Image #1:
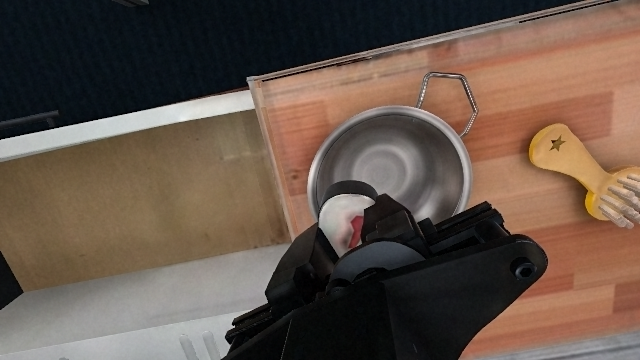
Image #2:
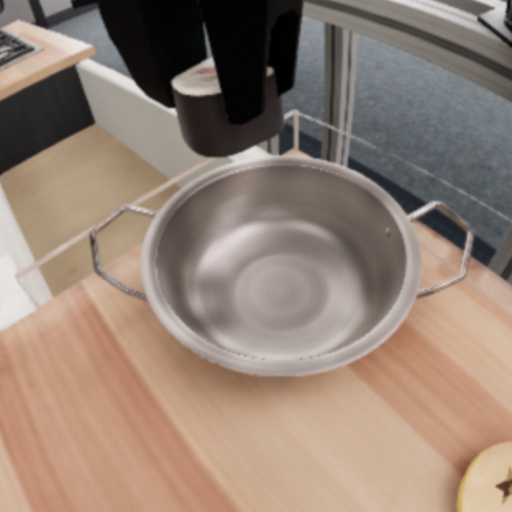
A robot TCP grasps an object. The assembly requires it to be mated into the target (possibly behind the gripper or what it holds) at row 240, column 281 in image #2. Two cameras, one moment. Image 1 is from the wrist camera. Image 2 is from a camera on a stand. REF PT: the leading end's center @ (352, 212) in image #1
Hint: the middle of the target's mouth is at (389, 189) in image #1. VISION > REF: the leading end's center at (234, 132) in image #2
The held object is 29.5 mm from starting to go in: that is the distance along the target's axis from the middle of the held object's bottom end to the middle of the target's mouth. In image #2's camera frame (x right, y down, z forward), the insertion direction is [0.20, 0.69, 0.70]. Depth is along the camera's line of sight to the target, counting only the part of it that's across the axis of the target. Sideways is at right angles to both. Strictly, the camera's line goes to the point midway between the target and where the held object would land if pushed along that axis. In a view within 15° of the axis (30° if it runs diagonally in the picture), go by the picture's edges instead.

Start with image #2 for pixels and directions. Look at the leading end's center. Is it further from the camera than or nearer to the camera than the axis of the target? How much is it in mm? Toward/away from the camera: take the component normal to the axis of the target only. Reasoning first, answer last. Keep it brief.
Image #2: leading end at (234, 132), target at (281, 240)
Image #1: leading end at (352, 212), target at (389, 189)
Let g be the gap along the axis, d the offset away from image #2's camera, and s the offset to the right in image #2
s ≈ -13.3 mm
In image #2 it looks 34.6 mm out along the axis: 0.67 g + 0.74 d + 0.06 s = 34.6
In image #1 it looks -0.6 mm out along the axis: 0.4 g - 0.83 d - 0.38 s = -0.6
Solving: g = 29.6 mm, d = 21.1 mm
=> Further, 21.1 mm

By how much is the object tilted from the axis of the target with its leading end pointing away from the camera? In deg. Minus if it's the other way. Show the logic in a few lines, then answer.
If it were straight, the object would be seen about 58° from end-on
It's seen about 64° from end-on
Its tail end leans 64 - 58 = 6° further from the camera, so its leading end points nearer to the camera
=> -6

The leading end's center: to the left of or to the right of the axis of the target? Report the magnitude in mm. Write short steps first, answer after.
Leading end at (234, 132), target at (281, 240)
Gap along the axis ≈ 29.5 mm
Pushed straight in, it lands at (241, 199)
Its miss has a component of 37.7 px to the left
Scale that way ≈ 2.84 px/mm
Offset = 37.7 / 2.84 = 13.3 mm
=> Left, 13.3 mm
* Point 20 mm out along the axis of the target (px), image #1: (398, 202)
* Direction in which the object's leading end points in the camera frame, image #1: [0.09, -0.28, 0.95]
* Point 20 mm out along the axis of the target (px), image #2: (281, 195)
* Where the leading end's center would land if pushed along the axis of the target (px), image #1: (346, 192)

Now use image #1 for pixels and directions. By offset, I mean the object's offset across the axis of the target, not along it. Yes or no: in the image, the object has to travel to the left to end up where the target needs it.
No

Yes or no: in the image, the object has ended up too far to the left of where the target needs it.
Yes
